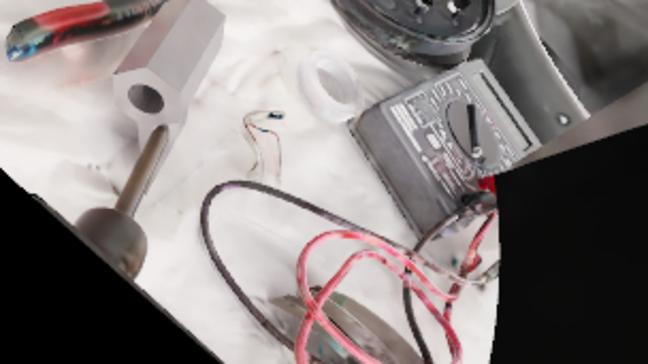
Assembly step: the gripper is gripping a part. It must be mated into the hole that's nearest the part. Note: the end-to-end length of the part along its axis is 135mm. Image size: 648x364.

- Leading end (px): [165, 125]
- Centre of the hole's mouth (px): [145, 99]
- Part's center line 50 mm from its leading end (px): [110, 230]
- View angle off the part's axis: 38 deg
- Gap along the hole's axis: 2 mm
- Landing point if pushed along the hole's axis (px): [167, 122]

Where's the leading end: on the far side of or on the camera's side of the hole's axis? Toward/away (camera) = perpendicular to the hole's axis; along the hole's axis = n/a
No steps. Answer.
Far side

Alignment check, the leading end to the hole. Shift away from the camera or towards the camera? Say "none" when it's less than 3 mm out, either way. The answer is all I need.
Towards

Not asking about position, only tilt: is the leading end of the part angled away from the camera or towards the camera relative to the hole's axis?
Away
